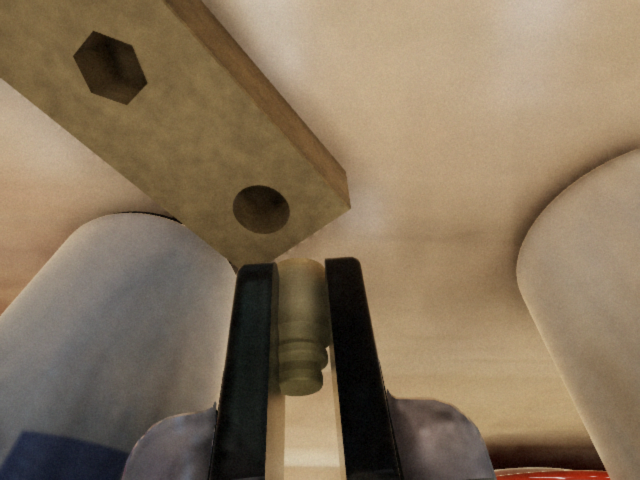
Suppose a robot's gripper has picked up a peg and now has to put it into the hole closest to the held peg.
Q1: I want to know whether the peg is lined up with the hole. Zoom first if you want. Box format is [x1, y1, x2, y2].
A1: [140, 90, 440, 390]
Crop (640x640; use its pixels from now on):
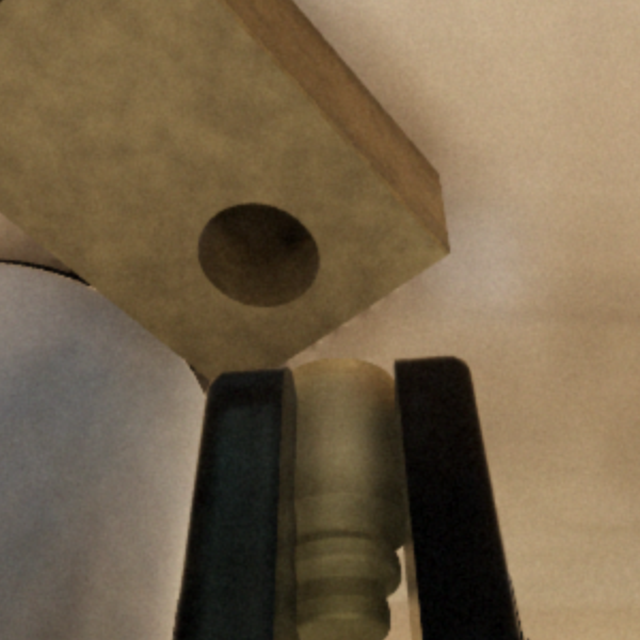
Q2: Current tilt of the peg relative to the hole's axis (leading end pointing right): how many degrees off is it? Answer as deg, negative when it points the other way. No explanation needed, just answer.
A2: -5
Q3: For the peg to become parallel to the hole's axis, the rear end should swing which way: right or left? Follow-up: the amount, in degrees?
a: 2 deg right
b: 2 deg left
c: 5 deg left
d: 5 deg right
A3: c
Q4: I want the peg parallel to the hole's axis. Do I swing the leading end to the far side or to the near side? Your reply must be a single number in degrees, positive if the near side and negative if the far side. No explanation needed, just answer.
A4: -11
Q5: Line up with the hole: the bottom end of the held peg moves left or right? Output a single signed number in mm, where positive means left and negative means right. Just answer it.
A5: +10.7
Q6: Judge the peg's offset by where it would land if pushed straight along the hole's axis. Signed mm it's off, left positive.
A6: -10.7 mm
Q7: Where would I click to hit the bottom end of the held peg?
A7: (336, 395)
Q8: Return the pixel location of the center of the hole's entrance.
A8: (258, 257)
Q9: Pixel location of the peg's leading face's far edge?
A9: (328, 431)
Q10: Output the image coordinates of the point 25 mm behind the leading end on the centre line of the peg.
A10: (344, 639)
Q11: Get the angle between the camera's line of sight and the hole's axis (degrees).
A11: 34 deg
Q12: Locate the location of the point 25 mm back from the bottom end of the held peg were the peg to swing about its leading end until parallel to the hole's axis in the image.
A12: (326, 610)
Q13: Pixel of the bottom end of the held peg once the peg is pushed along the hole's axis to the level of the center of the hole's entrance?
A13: (343, 261)
